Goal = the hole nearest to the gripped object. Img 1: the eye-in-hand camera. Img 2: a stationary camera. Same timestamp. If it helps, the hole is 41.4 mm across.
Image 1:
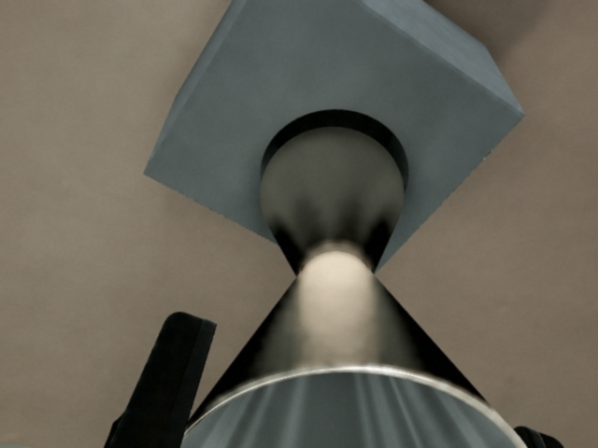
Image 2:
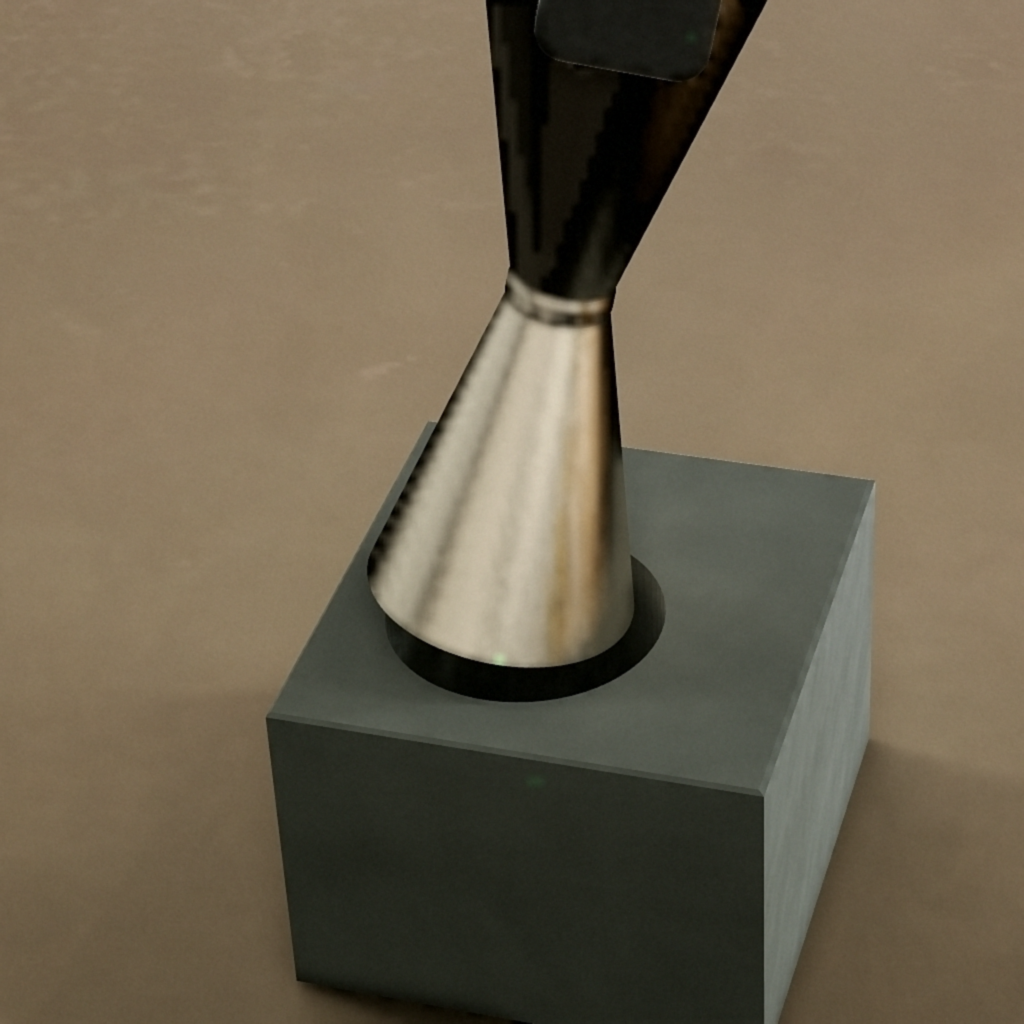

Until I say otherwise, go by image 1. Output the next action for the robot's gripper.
Swing the gripped object's back end 12.9° further from the camera, pivoting on its leading end. Shift the gripped object 0.9 mm to the right and 3.3 mm nearer to the camera. Then push it straight in.
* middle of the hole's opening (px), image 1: (334, 177)
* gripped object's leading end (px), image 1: (331, 196)
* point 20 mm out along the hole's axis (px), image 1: (335, 217)
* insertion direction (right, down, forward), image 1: [0.02, -0.58, 0.82]
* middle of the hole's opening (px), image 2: (525, 612)
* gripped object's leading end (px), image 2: (500, 589)
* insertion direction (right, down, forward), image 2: [0.05, 0.81, 0.59]
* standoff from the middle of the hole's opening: 4.7 mm
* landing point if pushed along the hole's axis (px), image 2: (501, 614)
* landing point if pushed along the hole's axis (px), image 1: (331, 187)
